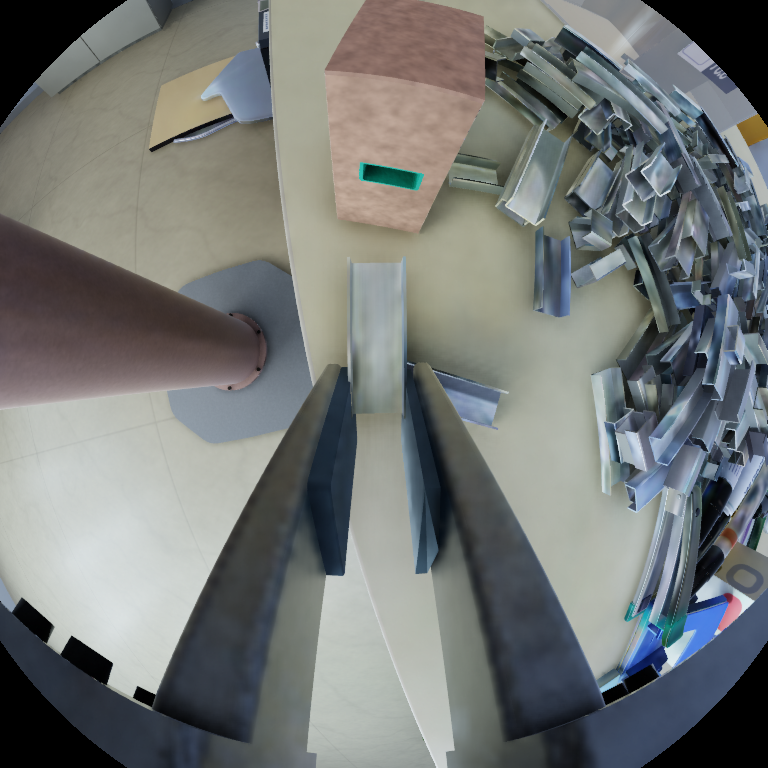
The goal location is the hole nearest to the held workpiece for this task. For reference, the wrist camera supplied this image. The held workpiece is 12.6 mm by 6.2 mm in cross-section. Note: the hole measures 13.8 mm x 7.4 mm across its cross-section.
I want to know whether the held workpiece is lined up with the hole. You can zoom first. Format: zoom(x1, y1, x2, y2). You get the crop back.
zoom(230, 100, 600, 470)
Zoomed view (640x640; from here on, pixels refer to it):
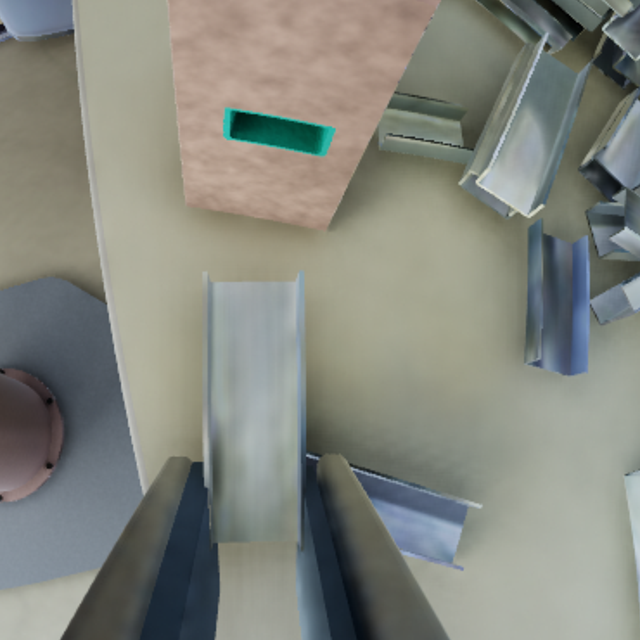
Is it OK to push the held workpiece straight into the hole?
Not yet. Tilt the held workpiece's tail end 10 degrees to the left and 5 degrees toward the viewer, pivoting on its leading end. Turn it 3 degrees clockwise, as seen from its tail end. Shift the held workpiece 0.7 mm to the left. Then guide it straight in.
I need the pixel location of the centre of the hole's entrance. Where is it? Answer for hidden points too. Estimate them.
(277, 132)
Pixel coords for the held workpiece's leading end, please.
(253, 276)
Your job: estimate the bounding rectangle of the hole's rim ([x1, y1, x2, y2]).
[229, 110, 329, 154]
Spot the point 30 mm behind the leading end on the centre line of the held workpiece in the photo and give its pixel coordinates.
(255, 507)
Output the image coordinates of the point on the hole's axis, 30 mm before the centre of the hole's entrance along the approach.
(239, 321)
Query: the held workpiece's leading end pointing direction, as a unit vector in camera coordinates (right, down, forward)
[-0.01, -0.99, -0.12]
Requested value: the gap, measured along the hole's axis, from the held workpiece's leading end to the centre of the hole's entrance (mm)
23.7 mm
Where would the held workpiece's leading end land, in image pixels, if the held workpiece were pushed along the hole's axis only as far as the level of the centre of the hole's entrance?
(282, 132)
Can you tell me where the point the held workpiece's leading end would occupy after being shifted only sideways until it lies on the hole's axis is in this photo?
(248, 276)
